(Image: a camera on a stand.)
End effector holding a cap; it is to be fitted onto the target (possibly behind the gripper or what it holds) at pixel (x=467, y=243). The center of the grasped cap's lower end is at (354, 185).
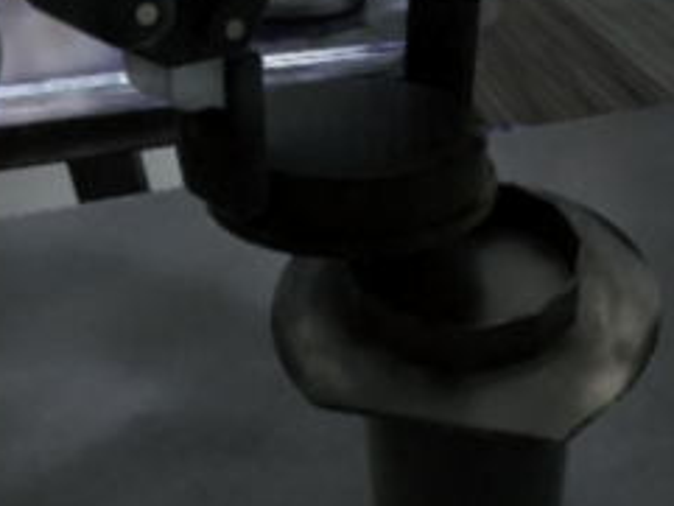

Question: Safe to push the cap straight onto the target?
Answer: Not yet. Swing the cap's upper end 4° left and 7° towards the camera, pivoting on its leading end. Move the cap 28.7 mm right and 9.7 mm towards the camera. Then guide it straight on.
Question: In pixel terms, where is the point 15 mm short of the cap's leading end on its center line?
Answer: (354, 132)
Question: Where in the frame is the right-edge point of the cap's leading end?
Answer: (495, 186)
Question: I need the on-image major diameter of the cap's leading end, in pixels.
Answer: 292 px
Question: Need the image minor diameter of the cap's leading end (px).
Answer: 131 px
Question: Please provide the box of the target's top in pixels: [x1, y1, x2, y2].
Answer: [347, 176, 586, 330]
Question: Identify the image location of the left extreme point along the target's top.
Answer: (345, 250)
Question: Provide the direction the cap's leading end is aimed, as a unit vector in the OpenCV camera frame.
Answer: [-0.07, 0.92, 0.39]
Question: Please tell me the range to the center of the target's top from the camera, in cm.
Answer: 21.5 cm
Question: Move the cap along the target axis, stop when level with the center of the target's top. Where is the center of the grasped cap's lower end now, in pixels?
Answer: (358, 227)
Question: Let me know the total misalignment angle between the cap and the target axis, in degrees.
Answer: 8°
